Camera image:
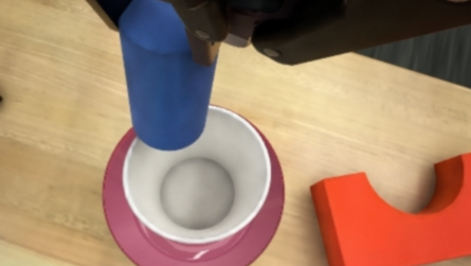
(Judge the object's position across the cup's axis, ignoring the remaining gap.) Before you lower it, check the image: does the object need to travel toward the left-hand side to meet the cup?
No
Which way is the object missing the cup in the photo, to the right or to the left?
It's missing it to the left.
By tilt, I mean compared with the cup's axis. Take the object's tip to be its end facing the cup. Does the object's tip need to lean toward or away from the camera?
It needs to lean away from the camera.
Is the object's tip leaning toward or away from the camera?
It's leaning toward the camera.
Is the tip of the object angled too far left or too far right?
Too far left
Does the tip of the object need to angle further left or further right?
Further right
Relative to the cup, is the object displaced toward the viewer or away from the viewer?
Away from the viewer
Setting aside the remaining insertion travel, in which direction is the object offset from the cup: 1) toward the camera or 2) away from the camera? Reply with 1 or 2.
2
